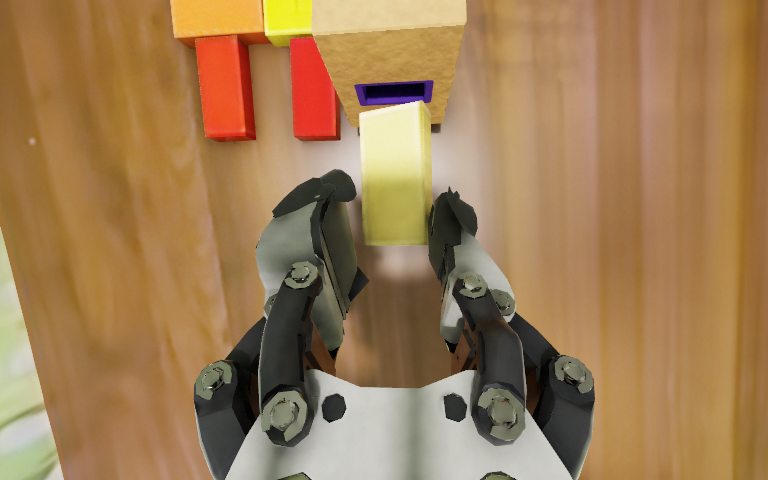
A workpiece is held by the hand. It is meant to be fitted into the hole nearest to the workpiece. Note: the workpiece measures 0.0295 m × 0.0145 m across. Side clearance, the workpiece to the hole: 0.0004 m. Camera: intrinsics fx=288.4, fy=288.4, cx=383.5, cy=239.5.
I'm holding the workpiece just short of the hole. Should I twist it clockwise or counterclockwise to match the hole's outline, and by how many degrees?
Clockwise, 17.3 degrees.
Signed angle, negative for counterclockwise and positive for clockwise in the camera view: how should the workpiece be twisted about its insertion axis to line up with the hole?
17.3°
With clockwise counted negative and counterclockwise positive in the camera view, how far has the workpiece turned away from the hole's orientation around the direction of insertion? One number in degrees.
+17.3°
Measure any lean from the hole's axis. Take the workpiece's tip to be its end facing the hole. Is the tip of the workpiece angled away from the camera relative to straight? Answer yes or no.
no
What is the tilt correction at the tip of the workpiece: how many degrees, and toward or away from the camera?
6.4° away from the camera
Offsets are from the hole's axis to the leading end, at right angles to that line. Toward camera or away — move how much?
12.4 mm away from the camera.
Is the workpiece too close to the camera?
Yes.
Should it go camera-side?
No.
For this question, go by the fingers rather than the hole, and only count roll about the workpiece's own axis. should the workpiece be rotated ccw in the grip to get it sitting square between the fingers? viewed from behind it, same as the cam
no
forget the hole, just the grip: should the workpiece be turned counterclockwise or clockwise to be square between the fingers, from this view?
clockwise
